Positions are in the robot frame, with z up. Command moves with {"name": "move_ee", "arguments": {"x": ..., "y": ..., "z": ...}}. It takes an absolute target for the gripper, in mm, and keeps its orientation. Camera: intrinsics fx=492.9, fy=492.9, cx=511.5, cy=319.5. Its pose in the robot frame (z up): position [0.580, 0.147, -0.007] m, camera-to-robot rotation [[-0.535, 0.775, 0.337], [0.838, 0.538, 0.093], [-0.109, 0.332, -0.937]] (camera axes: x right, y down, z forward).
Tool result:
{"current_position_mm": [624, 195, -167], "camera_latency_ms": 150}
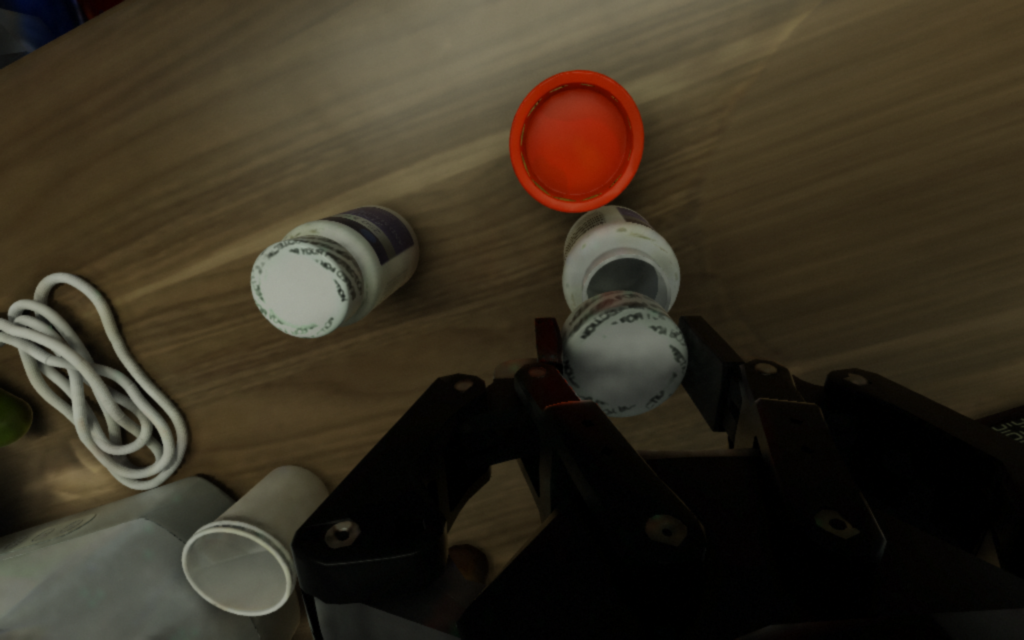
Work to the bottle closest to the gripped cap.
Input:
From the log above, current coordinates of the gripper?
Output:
[624, 195, -167]

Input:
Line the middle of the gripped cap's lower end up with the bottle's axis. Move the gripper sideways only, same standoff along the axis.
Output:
{"name": "move_ee", "arguments": {"x": 612, "y": 192, "z": -167}}
